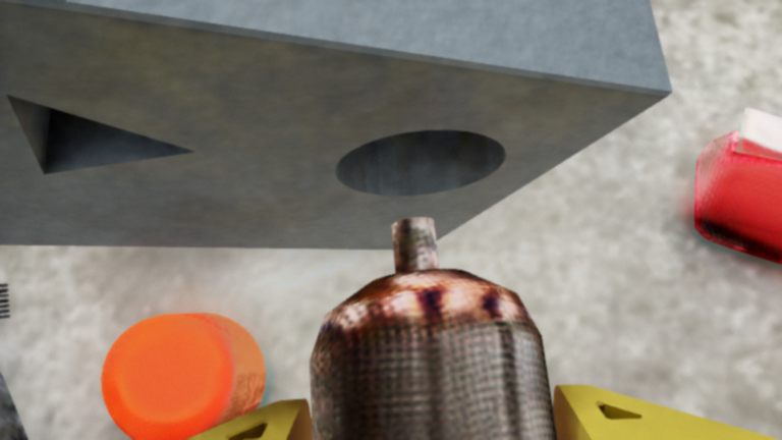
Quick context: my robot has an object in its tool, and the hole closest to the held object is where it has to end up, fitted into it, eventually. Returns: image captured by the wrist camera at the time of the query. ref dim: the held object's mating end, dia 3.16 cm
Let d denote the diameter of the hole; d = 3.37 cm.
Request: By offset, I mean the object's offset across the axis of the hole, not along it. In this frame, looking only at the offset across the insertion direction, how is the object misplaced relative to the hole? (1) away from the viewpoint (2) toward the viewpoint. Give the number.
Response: 2
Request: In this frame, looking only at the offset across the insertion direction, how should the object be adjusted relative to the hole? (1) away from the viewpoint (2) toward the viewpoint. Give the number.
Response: 1
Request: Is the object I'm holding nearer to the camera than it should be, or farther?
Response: It's nearer than it should be.
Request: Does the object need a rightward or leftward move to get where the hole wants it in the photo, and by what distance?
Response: Rightward, 2.3 mm
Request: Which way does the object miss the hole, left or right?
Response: left
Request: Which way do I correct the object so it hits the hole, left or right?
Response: right
